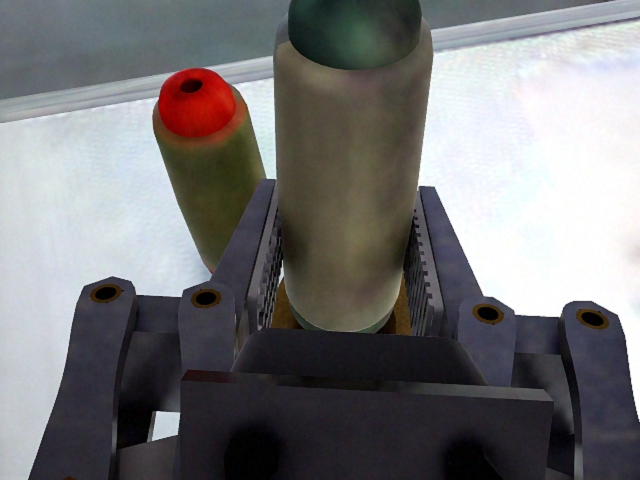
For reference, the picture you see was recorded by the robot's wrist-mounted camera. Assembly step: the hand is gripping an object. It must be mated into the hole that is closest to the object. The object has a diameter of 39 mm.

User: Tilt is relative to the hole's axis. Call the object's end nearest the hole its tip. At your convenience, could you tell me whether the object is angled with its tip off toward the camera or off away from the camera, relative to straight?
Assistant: Toward
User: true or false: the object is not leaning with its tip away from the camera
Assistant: true
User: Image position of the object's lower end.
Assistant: (341, 294)
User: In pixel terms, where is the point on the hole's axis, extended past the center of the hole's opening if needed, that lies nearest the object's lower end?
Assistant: (341, 305)
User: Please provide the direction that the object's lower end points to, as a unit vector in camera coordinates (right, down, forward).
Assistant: [0.01, 0.60, 0.80]
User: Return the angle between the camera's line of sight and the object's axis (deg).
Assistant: 31°
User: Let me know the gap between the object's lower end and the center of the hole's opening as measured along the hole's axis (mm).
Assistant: 16 mm
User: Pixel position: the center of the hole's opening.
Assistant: (341, 322)
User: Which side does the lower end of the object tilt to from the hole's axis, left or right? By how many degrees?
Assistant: left, 1°
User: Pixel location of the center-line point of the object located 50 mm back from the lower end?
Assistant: (345, 201)
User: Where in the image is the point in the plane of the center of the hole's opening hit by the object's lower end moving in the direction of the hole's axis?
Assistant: (341, 312)
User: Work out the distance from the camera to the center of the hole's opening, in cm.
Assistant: 20.6 cm
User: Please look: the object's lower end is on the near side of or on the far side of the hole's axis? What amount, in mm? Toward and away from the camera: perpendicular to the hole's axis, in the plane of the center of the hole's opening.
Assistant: far side, 4 mm
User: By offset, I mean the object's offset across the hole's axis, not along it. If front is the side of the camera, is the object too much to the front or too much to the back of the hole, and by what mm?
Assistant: Too much to the back, 4 mm.
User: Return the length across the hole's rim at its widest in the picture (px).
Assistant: 109 px
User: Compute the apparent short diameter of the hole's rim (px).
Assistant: 101 px
